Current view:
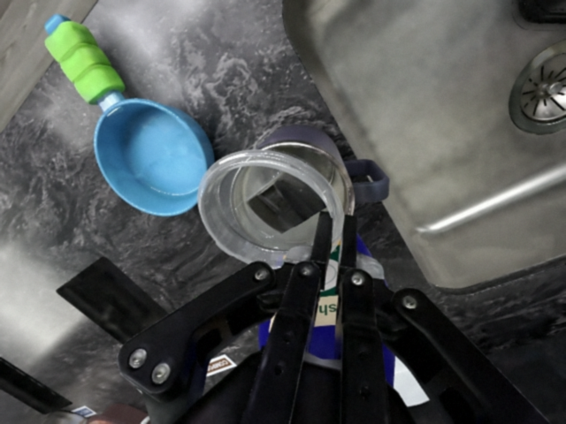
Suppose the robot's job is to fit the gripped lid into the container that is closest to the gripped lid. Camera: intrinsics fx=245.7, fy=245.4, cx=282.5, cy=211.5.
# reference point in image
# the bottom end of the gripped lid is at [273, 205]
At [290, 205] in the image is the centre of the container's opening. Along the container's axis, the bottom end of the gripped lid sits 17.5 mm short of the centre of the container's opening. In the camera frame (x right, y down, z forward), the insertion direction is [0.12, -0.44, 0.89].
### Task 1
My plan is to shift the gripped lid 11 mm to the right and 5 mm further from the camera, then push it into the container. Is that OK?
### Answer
Not yet. Tilt the gripped lid's back end 2° to the right and 13° nearer to the camera, pivoting on its leading end. Then make that move, and push it straight in.

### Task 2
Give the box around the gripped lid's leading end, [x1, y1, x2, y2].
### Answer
[216, 148, 335, 248]

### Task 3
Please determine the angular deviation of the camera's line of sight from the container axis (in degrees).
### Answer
25

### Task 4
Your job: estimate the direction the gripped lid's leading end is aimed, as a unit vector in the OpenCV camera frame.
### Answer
[0.21, -0.61, 0.76]

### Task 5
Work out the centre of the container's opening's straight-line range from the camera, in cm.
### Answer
17.6 cm

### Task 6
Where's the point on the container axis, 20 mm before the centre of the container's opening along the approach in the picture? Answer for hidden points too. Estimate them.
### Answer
[287, 218]

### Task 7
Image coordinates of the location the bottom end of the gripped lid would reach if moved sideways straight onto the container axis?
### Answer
[287, 216]

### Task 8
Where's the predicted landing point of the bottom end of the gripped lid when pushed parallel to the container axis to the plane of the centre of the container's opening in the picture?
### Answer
[277, 195]
